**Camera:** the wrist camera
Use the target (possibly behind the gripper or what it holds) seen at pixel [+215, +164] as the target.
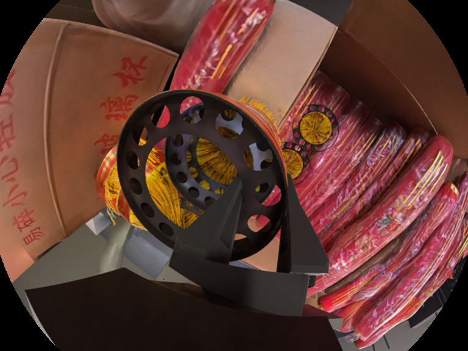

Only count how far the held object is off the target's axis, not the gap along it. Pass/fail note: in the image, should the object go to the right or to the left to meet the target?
To the left
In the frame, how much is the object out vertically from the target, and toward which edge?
5 mm, toward the top edge
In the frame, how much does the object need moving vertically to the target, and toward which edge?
5 mm, toward the bottom edge
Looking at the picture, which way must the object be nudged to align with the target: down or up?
Down
